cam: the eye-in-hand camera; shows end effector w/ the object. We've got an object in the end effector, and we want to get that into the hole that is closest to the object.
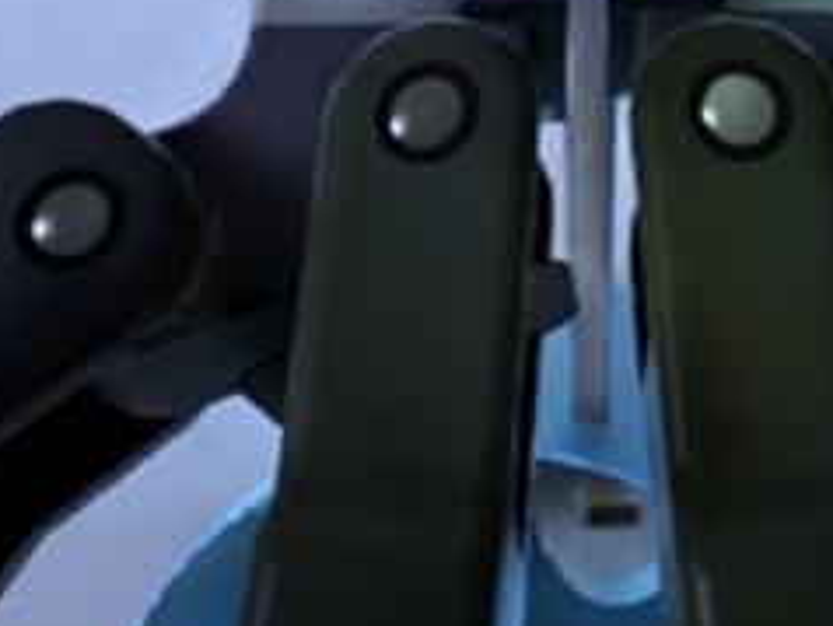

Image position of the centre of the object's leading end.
(589, 421)
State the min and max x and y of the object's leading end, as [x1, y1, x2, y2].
[570, 414, 608, 428]
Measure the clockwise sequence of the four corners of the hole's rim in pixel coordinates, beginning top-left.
(575, 483), (638, 480), (639, 525), (575, 528)
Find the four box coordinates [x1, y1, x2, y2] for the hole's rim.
[575, 480, 639, 528]
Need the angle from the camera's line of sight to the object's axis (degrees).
17°
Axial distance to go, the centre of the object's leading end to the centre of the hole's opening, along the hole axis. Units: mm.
Hard to tell from nearly end-on: about 6 to 34 mm. A look from the side would settle it.
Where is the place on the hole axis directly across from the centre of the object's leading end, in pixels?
(595, 477)
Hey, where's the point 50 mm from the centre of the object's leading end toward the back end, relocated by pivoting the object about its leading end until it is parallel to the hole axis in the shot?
(554, 328)
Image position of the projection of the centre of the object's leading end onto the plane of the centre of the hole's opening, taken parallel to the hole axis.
(601, 452)
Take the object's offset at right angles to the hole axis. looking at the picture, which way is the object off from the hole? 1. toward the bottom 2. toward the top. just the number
2
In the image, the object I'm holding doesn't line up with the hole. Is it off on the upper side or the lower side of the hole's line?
upper
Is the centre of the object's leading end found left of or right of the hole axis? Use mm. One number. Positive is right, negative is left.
-0.9
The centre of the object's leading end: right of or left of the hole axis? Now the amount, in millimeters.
left, 0.9 mm
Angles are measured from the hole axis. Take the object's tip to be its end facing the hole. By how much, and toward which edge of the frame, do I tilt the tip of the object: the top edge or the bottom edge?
8° toward the top edge
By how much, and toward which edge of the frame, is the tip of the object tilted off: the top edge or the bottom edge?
8° toward the bottom edge
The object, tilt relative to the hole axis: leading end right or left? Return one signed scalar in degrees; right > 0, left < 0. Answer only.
-4
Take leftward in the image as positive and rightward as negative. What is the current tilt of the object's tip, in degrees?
4°
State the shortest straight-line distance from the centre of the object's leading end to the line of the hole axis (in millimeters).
6.3 mm
